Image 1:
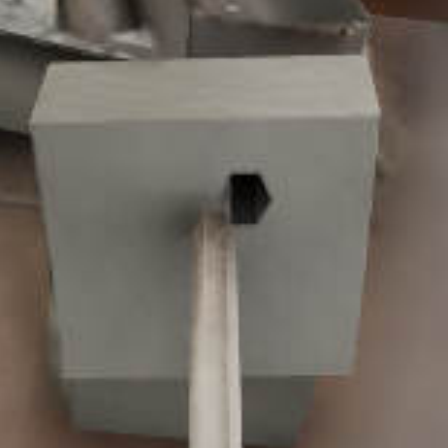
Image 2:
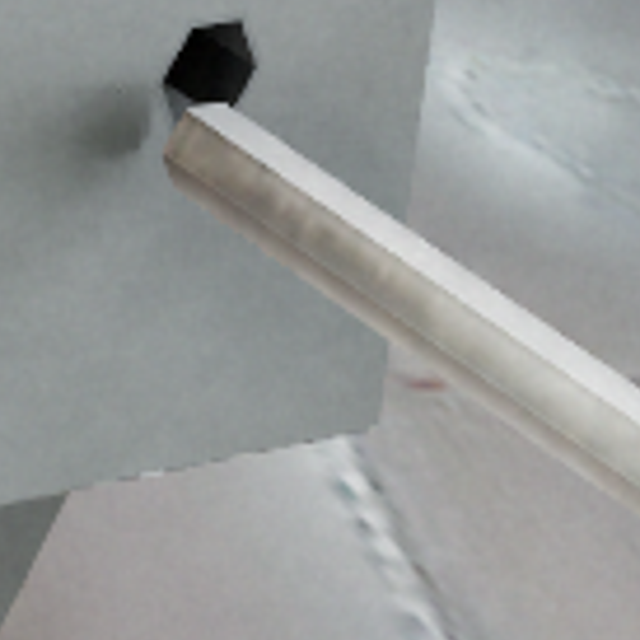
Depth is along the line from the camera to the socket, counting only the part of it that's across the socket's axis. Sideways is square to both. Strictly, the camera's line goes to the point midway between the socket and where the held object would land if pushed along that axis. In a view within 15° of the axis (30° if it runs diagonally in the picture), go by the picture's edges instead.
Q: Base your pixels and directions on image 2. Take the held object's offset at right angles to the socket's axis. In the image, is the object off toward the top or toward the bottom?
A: Bottom
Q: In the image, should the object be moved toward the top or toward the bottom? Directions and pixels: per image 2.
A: Top
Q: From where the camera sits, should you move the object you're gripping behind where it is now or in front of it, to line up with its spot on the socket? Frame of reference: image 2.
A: Behind
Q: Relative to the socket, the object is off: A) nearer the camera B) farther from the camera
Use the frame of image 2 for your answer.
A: A
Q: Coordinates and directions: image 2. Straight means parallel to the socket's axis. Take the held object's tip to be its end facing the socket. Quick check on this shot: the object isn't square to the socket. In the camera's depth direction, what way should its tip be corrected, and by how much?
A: Away from the camera, 2°
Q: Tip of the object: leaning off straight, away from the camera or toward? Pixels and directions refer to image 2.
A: Toward
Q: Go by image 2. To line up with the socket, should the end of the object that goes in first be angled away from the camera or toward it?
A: away
